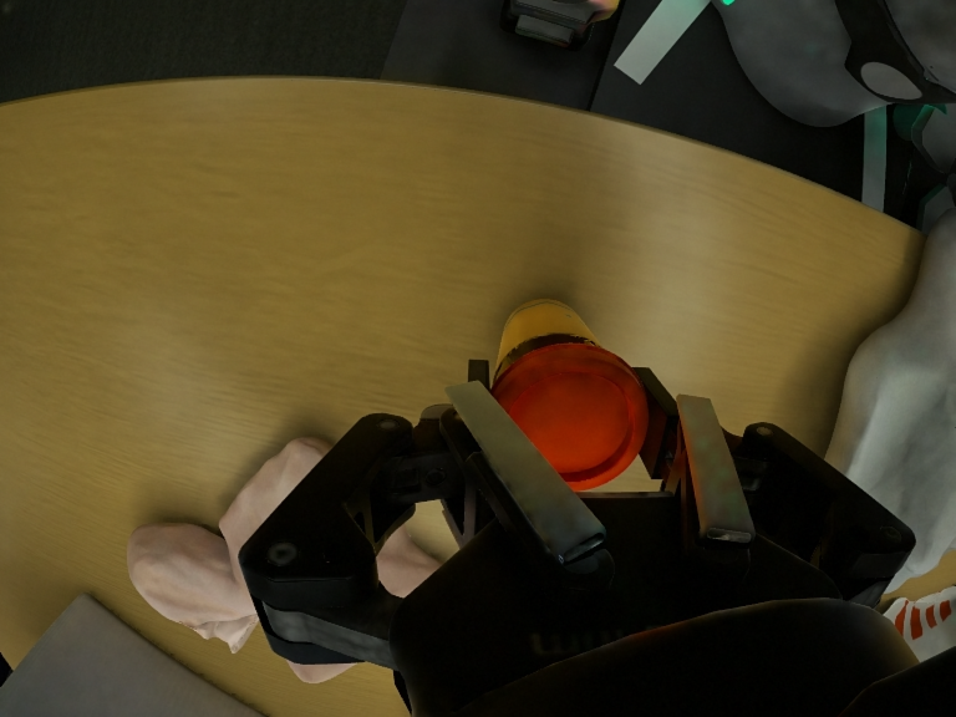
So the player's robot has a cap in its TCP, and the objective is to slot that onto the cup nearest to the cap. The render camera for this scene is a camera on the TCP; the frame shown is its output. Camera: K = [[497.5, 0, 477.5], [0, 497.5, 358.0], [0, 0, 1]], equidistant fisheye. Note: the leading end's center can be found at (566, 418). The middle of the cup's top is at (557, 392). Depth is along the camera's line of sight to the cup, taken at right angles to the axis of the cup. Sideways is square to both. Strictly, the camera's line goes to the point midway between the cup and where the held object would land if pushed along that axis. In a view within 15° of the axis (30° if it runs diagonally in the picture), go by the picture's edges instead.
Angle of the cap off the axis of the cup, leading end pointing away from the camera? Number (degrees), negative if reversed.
-5
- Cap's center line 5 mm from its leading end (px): (569, 427)
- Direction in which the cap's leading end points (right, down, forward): [-0.03, -0.42, 0.91]
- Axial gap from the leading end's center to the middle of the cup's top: 19.1 mm
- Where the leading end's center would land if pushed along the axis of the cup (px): (557, 393)
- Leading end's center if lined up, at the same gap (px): (566, 417)
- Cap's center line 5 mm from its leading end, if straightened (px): (569, 426)
